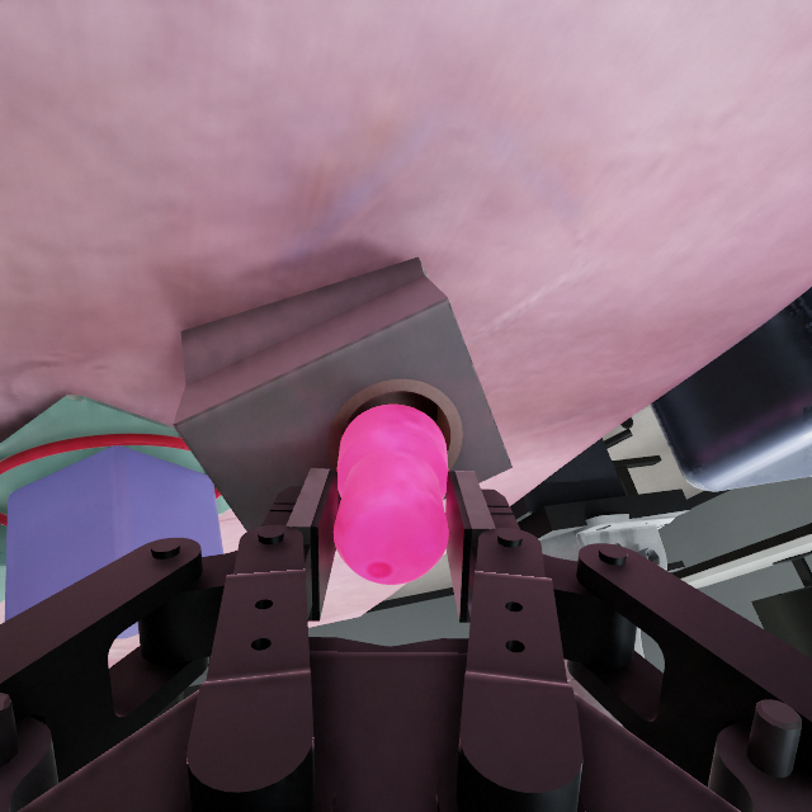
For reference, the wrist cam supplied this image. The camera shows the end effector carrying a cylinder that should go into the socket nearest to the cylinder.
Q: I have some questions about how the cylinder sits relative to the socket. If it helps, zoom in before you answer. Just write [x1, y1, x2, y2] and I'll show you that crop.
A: [270, 340, 520, 590]
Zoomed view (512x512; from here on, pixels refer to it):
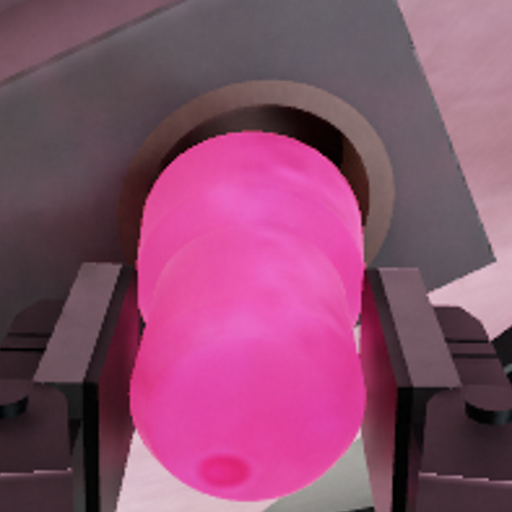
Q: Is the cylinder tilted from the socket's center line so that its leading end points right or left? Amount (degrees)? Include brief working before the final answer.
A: Leading end at [252, 225]
30 mm back along its center line: [249, 336]
If it were straight, that would be at [293, 334]
The difference has a component of 41.5 px left
At about 7.68 px/mm, that's 41.5 / 7.68 = 5.4 mm
Its tail end leans asin(5.4 / 30) = 10° that way, so its leading end points right
So: 10° right
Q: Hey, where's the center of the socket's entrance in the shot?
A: [258, 210]
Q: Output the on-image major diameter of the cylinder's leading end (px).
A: 214
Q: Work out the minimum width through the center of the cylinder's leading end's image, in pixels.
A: 187
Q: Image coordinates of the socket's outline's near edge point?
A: [221, 113]
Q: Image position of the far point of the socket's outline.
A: [292, 299]
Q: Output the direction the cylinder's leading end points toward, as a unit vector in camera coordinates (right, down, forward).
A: [-0.01, -0.42, 0.91]
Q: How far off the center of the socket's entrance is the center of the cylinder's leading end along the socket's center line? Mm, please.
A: 4.1 mm
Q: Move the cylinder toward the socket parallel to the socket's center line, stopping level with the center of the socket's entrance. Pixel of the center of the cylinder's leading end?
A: [247, 212]
